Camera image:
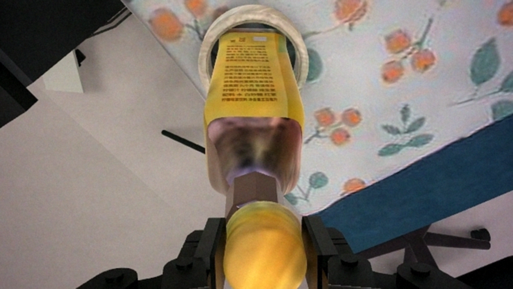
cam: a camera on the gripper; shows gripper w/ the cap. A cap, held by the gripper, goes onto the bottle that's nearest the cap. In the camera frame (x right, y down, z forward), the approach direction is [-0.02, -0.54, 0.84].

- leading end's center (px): (263, 236)
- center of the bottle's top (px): (255, 221)
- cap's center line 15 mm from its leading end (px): (264, 257)
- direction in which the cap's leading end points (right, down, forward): [0.00, -0.28, 0.96]
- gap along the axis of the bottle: 9.2 mm
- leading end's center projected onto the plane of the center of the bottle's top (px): (263, 221)
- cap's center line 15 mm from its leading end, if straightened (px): (265, 265)
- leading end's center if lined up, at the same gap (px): (255, 236)

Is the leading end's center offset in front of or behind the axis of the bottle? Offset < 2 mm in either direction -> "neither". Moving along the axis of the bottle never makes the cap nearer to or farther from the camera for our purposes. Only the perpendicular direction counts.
neither

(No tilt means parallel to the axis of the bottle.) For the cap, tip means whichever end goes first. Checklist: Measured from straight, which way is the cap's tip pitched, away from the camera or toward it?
The tip is pitched 16° away from the camera.

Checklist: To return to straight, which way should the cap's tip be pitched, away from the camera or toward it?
The tip should be pitched 16° toward the camera.

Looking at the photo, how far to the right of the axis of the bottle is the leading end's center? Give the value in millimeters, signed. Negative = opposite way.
3.5

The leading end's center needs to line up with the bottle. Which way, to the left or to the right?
left

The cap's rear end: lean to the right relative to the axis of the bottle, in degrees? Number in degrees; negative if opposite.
0
